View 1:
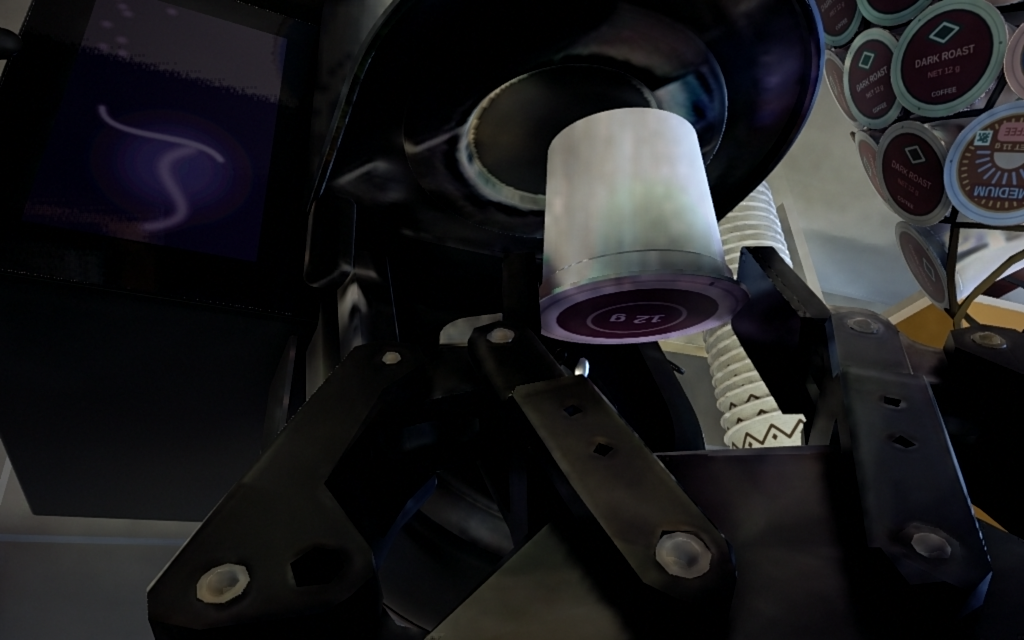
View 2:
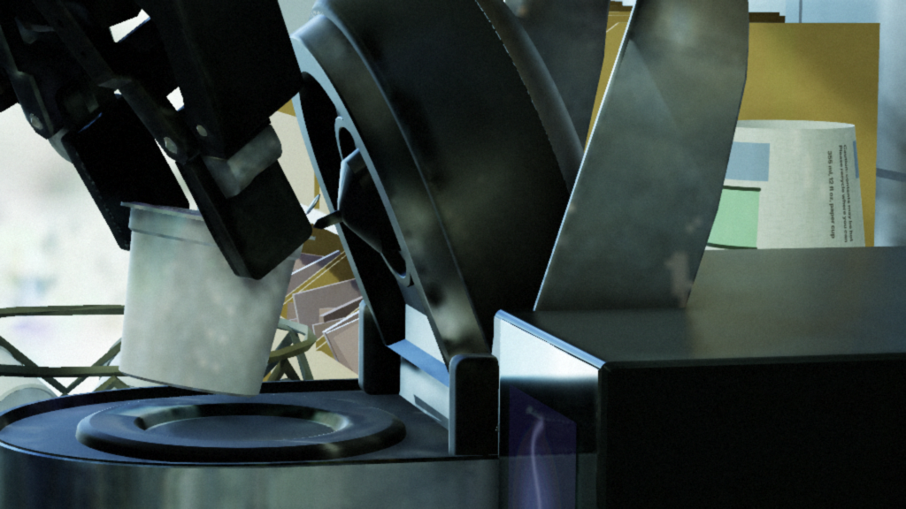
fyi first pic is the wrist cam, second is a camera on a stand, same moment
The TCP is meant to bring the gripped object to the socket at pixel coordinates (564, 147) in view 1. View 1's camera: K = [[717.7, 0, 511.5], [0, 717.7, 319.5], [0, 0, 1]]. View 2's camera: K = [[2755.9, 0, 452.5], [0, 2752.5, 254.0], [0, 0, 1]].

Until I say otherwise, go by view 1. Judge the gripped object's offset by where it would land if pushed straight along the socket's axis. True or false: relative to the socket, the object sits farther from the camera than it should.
False
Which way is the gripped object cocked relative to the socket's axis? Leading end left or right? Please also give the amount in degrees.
Right, 4°
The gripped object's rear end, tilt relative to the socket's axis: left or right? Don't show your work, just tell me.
Left
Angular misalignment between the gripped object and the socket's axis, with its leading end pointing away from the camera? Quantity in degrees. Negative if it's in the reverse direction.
-11
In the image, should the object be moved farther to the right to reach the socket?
No
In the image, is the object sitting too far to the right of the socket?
Yes
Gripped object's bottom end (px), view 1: [621, 147]
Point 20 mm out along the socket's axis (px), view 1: [572, 207]
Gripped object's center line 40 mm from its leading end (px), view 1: [635, 298]
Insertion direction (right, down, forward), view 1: [-0.06, -0.87, 0.49]
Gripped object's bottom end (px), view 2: [188, 384]
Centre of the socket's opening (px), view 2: [242, 420]
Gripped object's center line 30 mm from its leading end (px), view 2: [209, 271]
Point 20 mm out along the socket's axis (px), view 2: [242, 343]
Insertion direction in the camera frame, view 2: [-0.01, 0.99, 0.11]
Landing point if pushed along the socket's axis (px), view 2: [188, 416]
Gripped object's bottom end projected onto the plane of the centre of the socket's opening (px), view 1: [616, 123]
